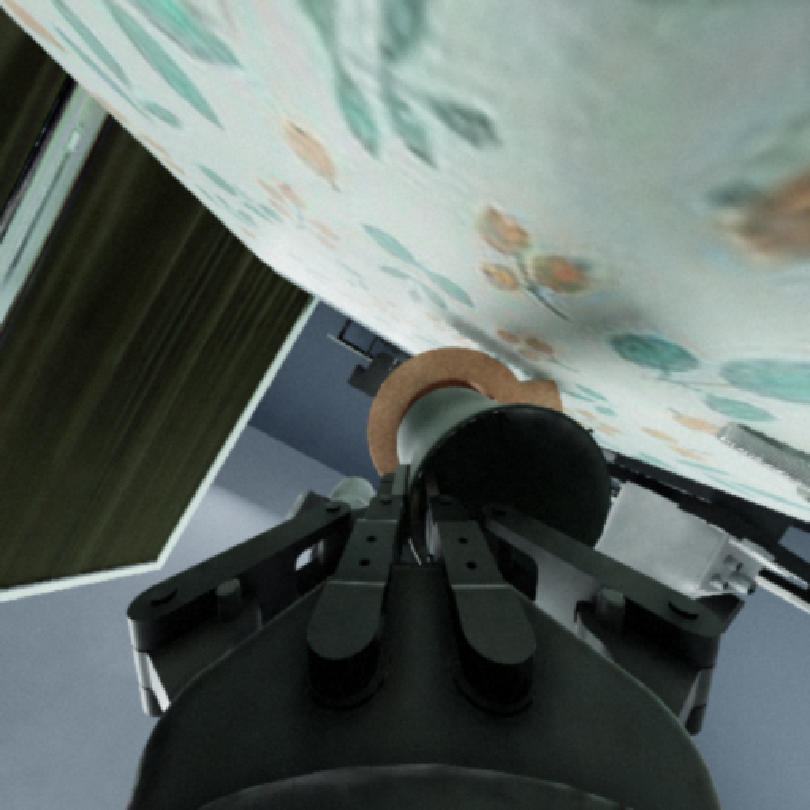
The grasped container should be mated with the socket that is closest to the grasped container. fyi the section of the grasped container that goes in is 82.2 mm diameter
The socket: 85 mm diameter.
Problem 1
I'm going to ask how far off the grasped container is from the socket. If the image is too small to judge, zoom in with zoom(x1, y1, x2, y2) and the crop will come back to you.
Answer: zoom(330, 340, 520, 530)
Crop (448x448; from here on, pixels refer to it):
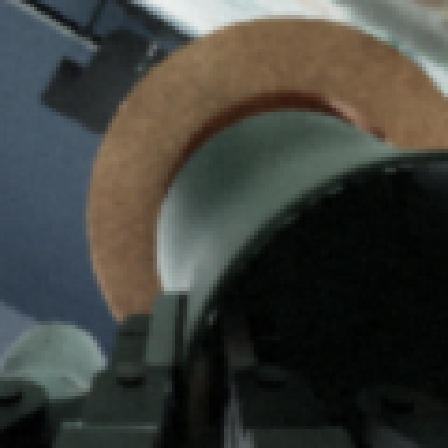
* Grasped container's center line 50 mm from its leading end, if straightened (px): (331, 286)
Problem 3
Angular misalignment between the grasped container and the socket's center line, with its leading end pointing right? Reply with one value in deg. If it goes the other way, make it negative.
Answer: -3
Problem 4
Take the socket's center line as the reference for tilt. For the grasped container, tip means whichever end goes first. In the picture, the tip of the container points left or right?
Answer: left
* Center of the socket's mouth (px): (287, 217)
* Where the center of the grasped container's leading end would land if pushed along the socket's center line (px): (275, 229)
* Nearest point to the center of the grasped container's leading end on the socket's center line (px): (297, 226)
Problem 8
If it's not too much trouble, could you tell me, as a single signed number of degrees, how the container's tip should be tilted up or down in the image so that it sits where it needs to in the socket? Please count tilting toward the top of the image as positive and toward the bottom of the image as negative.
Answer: -4°
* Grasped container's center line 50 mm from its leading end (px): (340, 300)
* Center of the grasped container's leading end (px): (285, 239)
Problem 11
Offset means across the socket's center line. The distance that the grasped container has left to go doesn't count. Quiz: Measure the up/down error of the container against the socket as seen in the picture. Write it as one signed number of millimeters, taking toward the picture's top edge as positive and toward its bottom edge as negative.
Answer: -3.9 mm
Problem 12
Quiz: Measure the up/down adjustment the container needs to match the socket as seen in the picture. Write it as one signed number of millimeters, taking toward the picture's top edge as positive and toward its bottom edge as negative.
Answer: +3.9 mm
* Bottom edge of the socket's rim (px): (285, 339)
